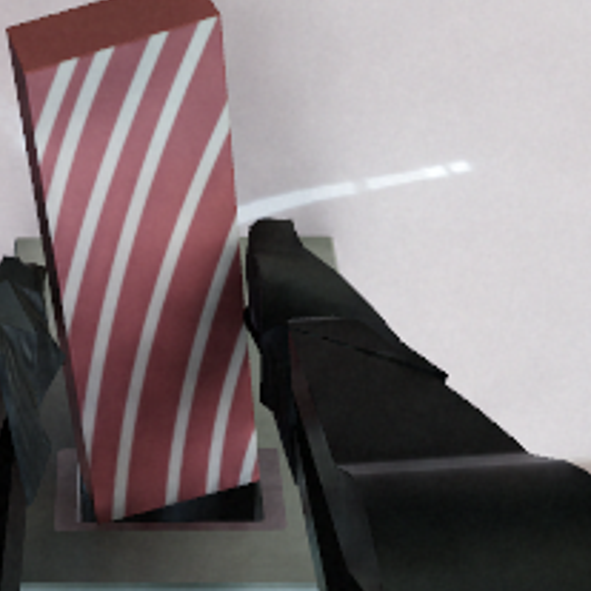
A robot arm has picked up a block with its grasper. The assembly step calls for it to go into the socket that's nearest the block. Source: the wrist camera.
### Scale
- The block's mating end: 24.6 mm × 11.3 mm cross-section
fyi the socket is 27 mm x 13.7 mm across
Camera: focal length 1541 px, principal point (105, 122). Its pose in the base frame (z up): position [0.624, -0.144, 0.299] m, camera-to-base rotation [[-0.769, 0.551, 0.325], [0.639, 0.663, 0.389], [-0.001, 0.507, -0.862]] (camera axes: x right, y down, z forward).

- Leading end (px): (169, 476)
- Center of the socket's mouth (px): (169, 488)
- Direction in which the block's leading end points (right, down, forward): [0.12, 0.84, 0.53]
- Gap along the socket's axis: 2 mm
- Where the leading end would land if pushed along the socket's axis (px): (168, 486)
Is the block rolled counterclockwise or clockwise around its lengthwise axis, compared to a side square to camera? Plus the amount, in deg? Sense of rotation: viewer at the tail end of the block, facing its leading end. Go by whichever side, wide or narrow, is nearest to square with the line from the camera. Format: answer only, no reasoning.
Counterclockwise, 11°
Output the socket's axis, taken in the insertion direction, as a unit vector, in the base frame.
[0.63, 0.78, 0.00]
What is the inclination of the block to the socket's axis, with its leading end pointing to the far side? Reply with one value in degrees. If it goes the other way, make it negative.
2
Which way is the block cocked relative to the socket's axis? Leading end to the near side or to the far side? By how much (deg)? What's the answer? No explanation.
Far side, 2°
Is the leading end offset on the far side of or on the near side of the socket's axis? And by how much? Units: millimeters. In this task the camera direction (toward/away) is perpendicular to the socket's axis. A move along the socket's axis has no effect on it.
0 mm
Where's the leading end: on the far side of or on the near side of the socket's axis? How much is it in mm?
0 mm
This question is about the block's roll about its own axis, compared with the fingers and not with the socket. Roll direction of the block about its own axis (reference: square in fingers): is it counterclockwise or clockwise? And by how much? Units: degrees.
Counterclockwise, 15°
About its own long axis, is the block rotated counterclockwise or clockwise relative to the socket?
Counterclockwise
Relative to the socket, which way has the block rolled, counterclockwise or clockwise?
Counterclockwise
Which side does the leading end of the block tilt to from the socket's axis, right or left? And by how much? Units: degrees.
Right, 6°
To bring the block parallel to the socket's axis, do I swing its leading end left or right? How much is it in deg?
Left, 6°
